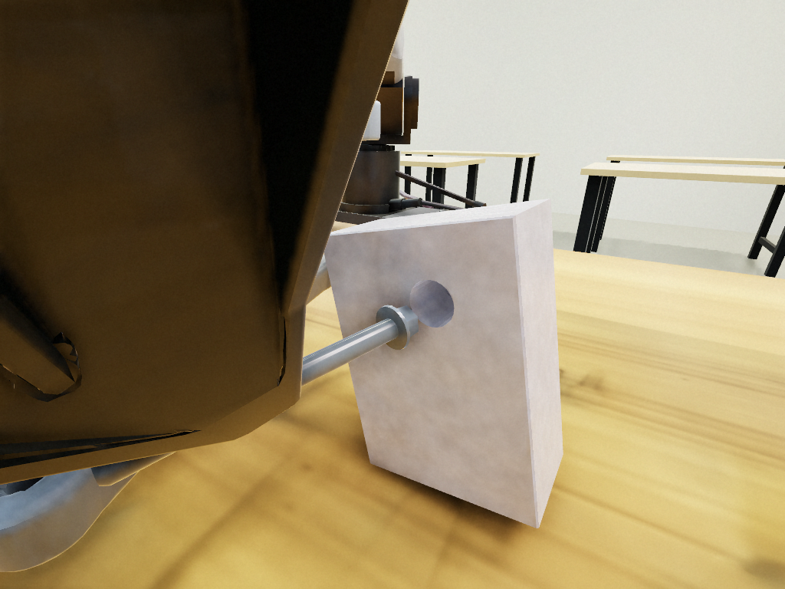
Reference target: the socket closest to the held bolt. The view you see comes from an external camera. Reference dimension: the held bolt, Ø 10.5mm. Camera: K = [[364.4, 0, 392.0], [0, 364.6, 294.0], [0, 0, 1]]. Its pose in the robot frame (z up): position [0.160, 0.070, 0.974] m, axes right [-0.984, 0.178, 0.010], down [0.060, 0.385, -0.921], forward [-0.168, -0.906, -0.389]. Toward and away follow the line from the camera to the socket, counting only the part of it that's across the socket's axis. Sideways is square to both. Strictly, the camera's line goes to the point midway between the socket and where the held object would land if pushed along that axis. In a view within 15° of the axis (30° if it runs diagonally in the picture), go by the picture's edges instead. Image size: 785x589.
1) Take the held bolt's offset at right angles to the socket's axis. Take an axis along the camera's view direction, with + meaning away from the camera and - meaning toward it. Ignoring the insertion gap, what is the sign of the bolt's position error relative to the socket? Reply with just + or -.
+

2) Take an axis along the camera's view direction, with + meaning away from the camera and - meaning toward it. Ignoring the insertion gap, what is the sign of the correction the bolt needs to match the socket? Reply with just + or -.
-

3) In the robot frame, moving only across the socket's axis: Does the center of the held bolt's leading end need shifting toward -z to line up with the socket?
No

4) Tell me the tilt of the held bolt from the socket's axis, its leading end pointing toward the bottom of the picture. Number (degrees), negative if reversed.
7

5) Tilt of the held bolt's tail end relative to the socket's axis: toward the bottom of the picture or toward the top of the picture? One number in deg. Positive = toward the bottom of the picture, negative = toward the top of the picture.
-7

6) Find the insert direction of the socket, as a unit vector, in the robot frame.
[-0.71, -0.71, 0.00]

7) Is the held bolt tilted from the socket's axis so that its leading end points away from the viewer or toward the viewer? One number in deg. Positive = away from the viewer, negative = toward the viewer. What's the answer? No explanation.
-11

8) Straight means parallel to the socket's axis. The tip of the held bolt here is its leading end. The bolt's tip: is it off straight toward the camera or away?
Toward, by 11°.

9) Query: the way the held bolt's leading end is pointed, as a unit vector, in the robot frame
[-0.84, -0.54, 0.04]
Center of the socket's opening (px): [431, 304]
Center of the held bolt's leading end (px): [409, 319]
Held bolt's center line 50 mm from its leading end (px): [176, 433]
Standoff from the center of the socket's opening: 0.0032 m
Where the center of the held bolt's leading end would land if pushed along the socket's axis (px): [416, 314]
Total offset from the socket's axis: 0.0053 m
